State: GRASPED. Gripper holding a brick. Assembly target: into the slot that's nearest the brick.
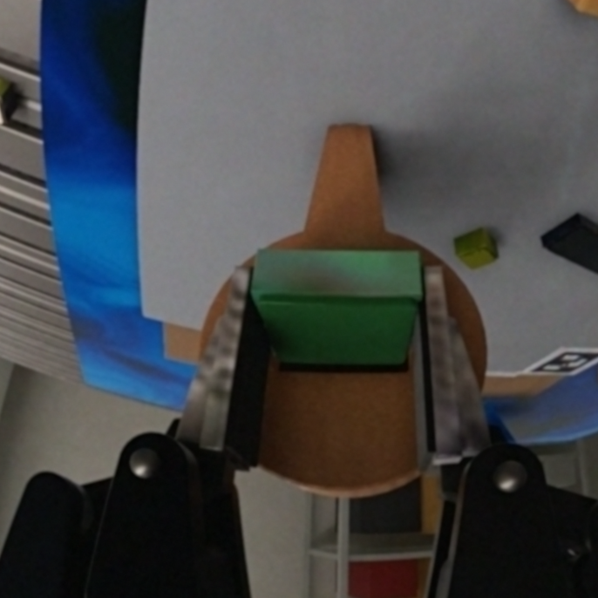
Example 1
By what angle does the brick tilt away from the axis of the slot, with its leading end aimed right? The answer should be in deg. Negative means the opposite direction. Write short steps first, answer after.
Leading end at (340, 344)
30 mm back along its center line: (337, 280)
If it were straight, that would be at (328, 287)
The difference has a component of 9.5 px right
At about 5.31 px/mm, that's 9.5 / 5.31 = 1.8 mm
Its tail end leans asin(1.8 / 30) = 3° that way, so its leading end points left
So: -3
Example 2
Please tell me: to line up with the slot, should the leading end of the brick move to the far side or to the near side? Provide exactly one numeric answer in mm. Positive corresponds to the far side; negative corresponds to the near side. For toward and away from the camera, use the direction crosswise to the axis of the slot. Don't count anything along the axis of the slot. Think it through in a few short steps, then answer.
Leading end at (340, 344), slot at (339, 343)
Gap along the axis ≈ 4.3 mm
Pushed straight in, it lands at (342, 350)
Its miss has a component of 7.0 px to the near side
Scale that way ≈ 3.66 px/mm
Offset = 7.0 / 3.66 = 1.9 mm
So: 1.9
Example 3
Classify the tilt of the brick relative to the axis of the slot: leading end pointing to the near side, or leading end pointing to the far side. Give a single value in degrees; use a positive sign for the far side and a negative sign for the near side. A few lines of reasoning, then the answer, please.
If it were straight, the brick would be seen about 21° from end-on
It's seen about 24° from end-on
Its tail end leans 24 - 21 = 3° to the far side, so its leading end points to the near side
So: -3
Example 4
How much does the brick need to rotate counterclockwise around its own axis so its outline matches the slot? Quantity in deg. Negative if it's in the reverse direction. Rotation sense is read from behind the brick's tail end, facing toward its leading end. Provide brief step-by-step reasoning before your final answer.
Across its leading end, its midline runs from (275, 342) to (406, 344)
Matched to the slot, that would run from (275, 341) to (406, 345)
So it's rolled about 1° counterclockwise
So: -1
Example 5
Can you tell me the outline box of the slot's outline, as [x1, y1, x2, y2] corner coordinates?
[266, 314, 413, 372]
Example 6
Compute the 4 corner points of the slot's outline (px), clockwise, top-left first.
(272, 314), (410, 315), (413, 372), (266, 370)
